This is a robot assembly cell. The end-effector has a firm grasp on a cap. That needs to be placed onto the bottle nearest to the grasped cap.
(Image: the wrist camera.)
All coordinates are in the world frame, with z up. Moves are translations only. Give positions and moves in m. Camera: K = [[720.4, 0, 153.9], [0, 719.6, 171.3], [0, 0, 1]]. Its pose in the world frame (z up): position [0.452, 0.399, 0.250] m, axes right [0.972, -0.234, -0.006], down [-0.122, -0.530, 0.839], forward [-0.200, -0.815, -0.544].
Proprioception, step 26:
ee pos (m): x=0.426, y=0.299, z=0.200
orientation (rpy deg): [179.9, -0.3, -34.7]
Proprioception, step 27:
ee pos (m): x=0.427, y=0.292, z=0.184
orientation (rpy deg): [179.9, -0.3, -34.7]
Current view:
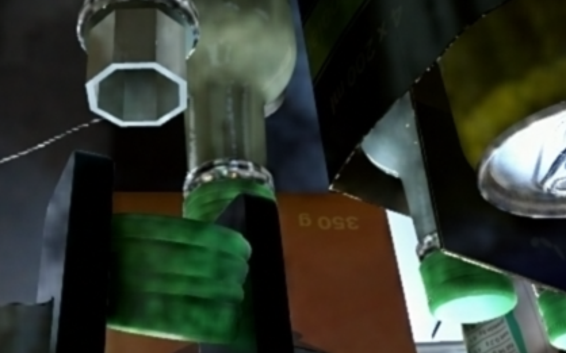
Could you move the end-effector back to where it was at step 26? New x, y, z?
x=0.426, y=0.299, z=0.200
